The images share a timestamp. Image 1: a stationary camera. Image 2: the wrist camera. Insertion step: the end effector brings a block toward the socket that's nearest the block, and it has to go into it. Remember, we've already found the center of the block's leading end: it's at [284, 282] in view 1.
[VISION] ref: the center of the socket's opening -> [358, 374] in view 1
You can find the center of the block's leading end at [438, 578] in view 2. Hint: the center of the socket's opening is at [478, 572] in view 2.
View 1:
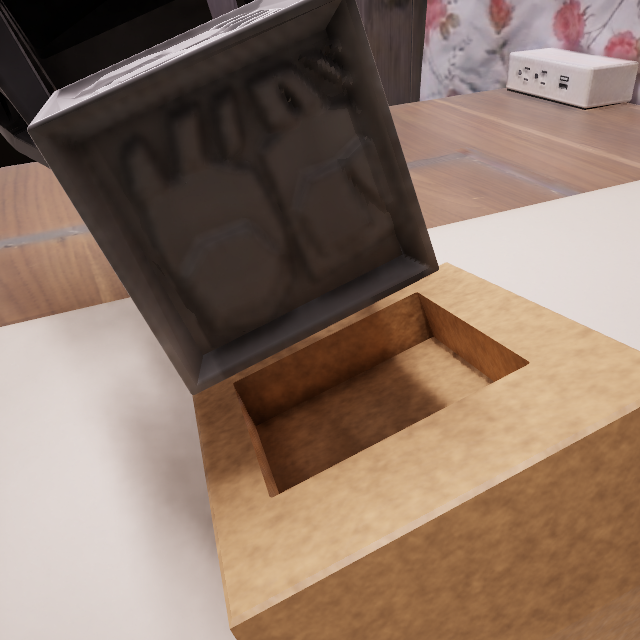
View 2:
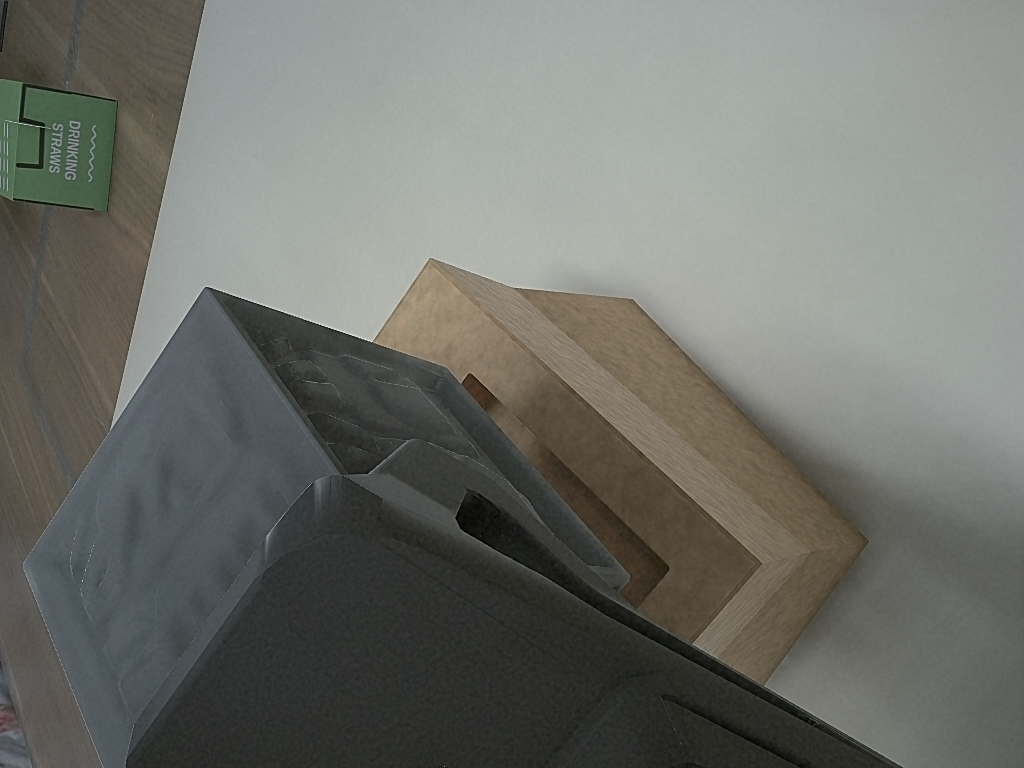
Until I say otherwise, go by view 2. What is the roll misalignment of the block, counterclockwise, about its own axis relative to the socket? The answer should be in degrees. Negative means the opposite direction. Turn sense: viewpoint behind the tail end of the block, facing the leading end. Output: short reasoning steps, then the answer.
Across its leading end, its midline runs from [352, 686] to [531, 462]
Matched to the socket, that would run from [353, 687] to [530, 461]
So it's rolled about 1° clockwise
Answer: -1
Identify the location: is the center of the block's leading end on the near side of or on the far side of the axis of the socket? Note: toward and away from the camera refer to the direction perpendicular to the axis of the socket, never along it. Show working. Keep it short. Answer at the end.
View 2: leading end at [438, 578], socket at [478, 572]
View 1: leading end at [284, 282], socket at [358, 374]
Let g be the gap along the axis, d the offset away from view 2's camera, and s the offset downward in view 2
s ≈ 0.1 mm
In view 2 it looks 7.0 mm out along the axis: 0.53 g + 0.85 d = 7.0
In view 1 it looks 25.7 mm out along the axis: 0.89 g - 0.24 d + 0.39 s = 25.7
Solving: g = 26.6 mm, d = -8.3 mm
Answer: Near side
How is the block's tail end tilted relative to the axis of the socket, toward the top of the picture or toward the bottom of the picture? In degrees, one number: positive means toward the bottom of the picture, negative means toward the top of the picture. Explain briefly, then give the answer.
Leading end at [438, 578]
50 mm back along its center line: [199, 563]
If it were straight, that would be at [220, 608]
The difference has a component of 48.0 px toward the top of the picture
At about 7.79 px/mm, that's 48.0 / 7.79 = 6.2 mm
Its tail end leans asin(6.2 / 50) = 7° that way, so its leading end points toward the bottom of the picture
Answer: -7
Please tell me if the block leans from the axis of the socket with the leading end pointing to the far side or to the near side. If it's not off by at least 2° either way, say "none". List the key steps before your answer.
If it were straight, the block would be seen about 34° from end-on
It's seen about 39° from end-on
Its tail end leans 39 - 34 = 5° to the far side, so its leading end points to the near side
Answer: Near side
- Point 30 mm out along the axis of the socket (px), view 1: [309, 262]
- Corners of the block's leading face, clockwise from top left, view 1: [168, 292], [349, 202], [441, 270], [192, 398]
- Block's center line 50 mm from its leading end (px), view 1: [183, 64]
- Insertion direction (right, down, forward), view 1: [0.38, 0.85, 0.37]
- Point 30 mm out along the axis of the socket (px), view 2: [388, 584]
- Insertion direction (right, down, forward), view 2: [0.50, 0.09, 0.86]
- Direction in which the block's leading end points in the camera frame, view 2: [0.57, 0.20, 0.80]
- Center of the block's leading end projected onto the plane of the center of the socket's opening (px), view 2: [514, 567]
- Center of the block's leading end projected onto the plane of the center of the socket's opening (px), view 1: [328, 378]
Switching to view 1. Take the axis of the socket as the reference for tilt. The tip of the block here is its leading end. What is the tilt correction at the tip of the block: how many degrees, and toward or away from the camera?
8° toward the camera
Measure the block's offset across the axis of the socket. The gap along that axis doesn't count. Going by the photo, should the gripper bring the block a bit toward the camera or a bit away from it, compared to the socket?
A bit toward the camera, 4.7 mm.
